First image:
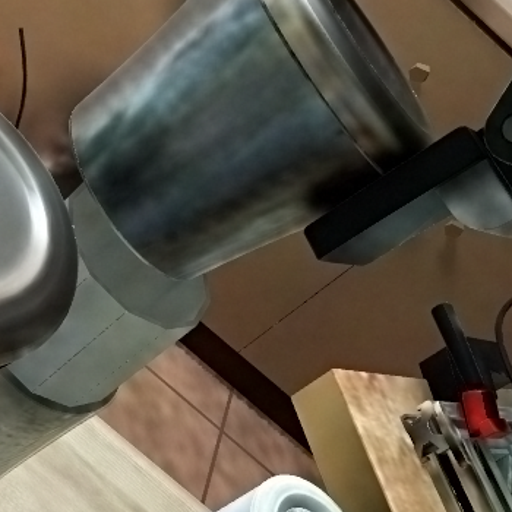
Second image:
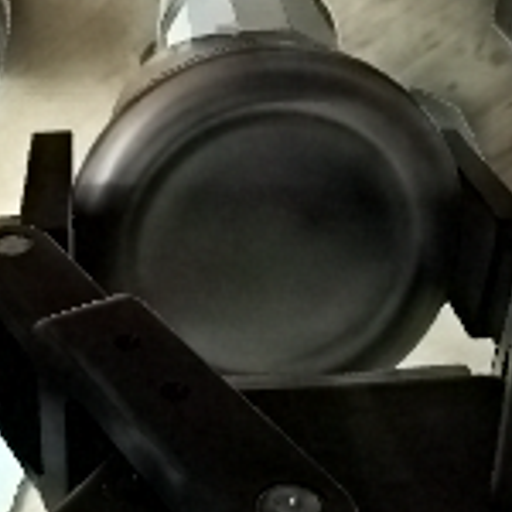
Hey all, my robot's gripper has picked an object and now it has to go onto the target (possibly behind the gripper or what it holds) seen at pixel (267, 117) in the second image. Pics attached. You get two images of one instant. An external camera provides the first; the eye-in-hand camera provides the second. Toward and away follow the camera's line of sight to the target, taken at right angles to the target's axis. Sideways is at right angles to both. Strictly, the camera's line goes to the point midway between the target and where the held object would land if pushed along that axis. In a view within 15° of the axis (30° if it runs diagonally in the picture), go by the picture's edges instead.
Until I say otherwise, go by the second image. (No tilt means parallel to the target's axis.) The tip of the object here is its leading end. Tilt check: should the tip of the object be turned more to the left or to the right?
right
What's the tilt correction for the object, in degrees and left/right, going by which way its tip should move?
6° right
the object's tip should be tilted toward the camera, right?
yes
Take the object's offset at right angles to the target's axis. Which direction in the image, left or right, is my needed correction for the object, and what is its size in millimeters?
Right, 11.5 mm
